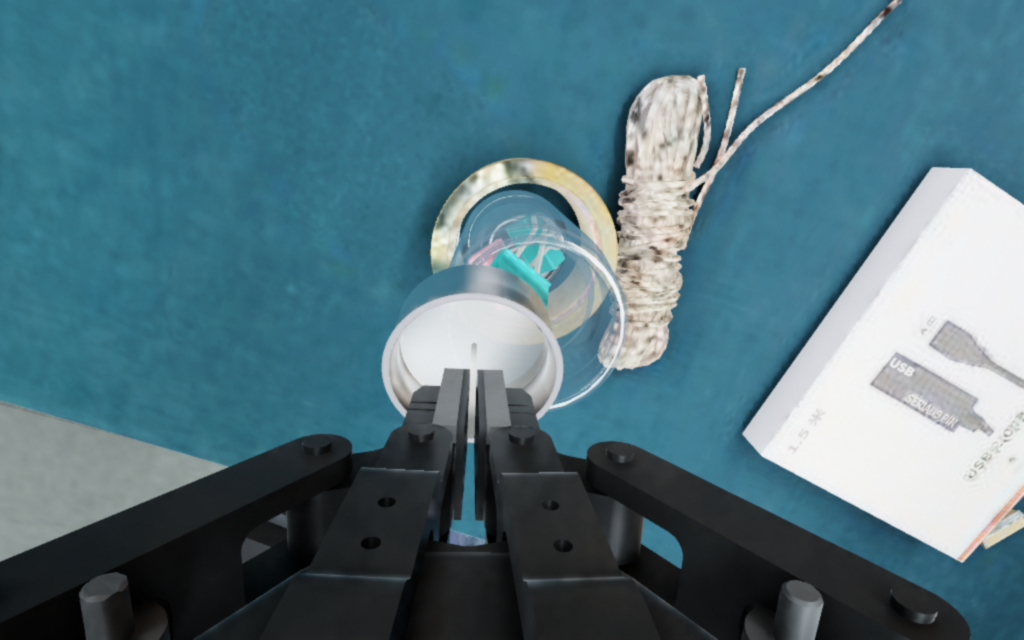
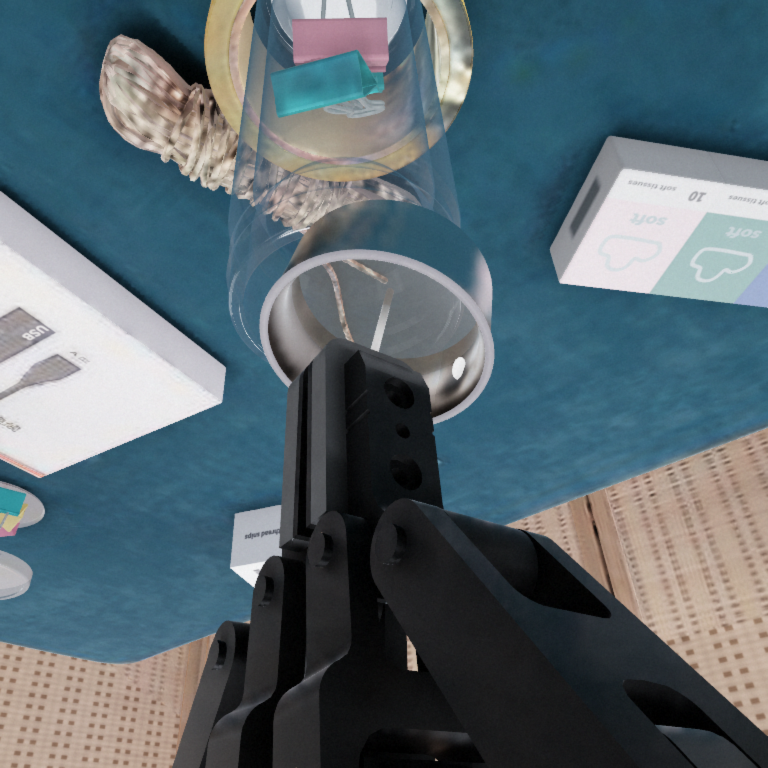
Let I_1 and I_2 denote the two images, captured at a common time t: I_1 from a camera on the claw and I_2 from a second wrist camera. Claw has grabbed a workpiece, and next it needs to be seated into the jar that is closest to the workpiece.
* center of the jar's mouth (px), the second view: (347, 313)
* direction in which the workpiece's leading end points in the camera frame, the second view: [0.17, -0.70, 0.69]
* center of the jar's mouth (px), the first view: (535, 327)
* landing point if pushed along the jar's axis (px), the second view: (388, 265)
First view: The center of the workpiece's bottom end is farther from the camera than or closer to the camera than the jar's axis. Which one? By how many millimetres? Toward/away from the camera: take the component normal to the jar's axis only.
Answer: closer, 2.0 mm
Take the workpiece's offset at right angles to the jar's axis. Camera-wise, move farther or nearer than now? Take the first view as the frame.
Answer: Farther
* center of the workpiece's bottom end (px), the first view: (474, 333)
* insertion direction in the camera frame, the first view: [-0.03, -0.27, 0.96]
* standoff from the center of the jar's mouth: 8.2 mm
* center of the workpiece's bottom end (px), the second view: (390, 289)
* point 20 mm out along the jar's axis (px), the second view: (349, 373)
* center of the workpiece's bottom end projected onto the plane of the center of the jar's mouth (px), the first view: (475, 326)
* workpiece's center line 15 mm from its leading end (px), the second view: (379, 330)
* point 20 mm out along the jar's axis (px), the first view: (539, 347)
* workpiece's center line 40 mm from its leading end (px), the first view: (471, 416)
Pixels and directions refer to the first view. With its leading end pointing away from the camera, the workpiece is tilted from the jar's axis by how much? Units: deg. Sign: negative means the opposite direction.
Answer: -14.4
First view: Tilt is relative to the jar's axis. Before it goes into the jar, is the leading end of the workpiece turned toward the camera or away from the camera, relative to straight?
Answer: toward
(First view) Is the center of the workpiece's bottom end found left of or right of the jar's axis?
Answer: left
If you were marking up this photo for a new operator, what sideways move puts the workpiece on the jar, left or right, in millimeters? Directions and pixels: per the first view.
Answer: Right, 19.4 mm
